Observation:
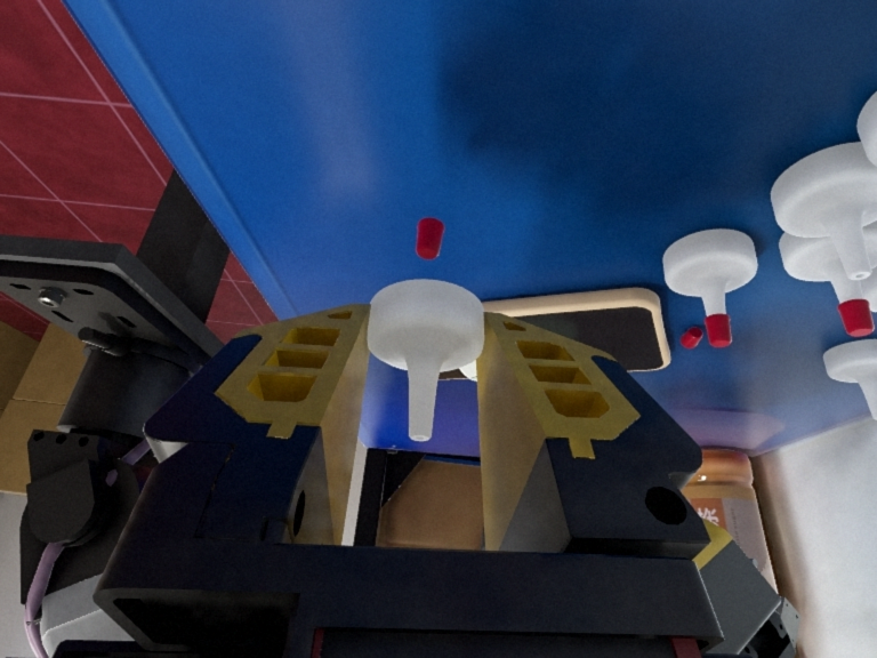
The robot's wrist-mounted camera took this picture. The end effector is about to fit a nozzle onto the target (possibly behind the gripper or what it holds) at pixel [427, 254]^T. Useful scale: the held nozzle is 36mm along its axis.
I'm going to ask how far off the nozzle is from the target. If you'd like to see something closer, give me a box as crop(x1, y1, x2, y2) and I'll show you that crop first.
crop(300, 150, 570, 420)
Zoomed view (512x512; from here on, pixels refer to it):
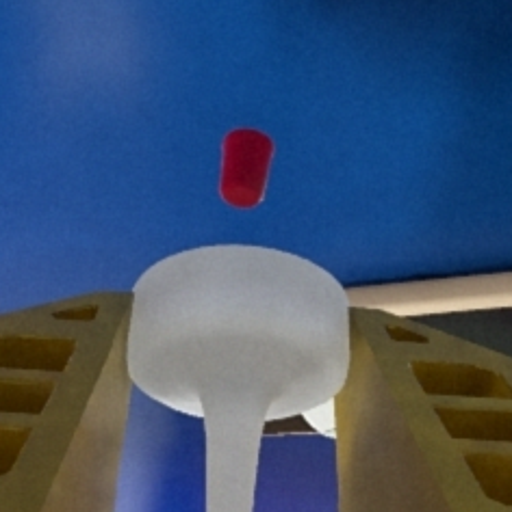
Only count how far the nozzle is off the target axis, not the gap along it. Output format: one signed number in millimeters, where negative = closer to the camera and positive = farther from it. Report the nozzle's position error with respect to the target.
-2.0
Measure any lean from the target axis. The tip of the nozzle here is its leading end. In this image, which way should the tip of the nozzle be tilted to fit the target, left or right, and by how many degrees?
Right, 3.6 degrees
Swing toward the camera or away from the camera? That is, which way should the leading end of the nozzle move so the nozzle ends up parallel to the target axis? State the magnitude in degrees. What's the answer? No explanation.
5.0° toward
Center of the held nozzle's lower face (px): [240, 308]
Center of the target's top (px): [241, 197]
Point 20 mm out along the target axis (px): [226, 308]
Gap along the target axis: 20.8 mm
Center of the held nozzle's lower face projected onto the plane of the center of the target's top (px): [255, 192]
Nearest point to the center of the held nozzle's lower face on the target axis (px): [225, 313]
